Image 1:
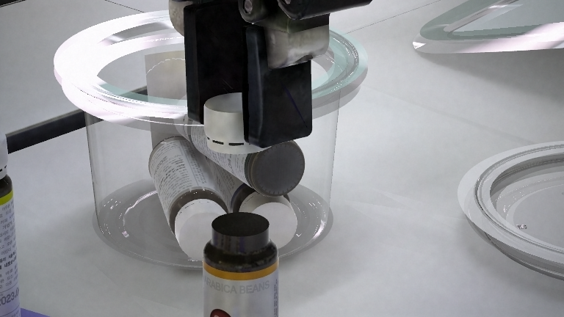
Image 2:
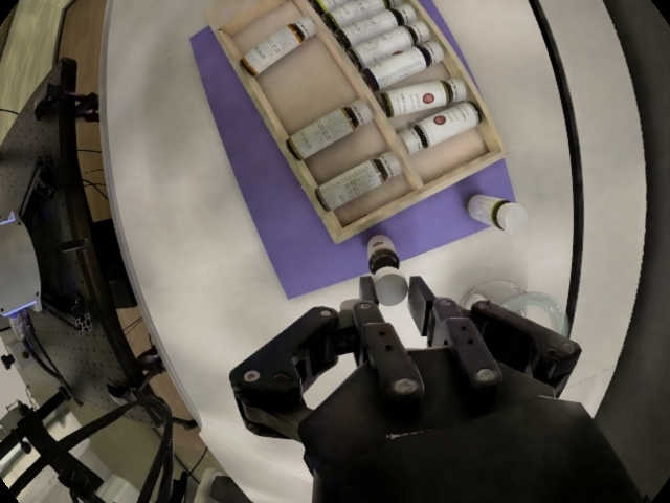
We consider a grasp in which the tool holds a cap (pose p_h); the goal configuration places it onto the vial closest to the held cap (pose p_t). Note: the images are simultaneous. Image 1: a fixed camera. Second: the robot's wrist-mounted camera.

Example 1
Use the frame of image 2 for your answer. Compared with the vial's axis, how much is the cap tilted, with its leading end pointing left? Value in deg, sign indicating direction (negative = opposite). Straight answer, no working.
+4

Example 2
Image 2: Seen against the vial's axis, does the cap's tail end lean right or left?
right
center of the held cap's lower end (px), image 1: (240, 143)
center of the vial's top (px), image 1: (240, 224)
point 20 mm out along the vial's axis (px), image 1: (240, 165)
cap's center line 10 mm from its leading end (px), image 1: (239, 112)
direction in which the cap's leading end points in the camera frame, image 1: [0.03, 0.95, 0.32]
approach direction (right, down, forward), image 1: [-0.01, 0.92, 0.39]
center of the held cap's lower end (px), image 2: (387, 282)
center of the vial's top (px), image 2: (385, 268)
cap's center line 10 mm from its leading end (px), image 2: (390, 288)
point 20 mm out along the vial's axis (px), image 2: (387, 278)
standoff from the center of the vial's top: 27.5 mm
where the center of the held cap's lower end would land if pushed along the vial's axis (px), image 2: (384, 268)
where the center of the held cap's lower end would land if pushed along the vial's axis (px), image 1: (240, 224)

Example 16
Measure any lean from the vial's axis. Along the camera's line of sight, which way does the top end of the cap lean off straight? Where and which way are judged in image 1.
Away from the camera

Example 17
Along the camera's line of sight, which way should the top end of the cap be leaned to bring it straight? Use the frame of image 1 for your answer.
Toward the camera
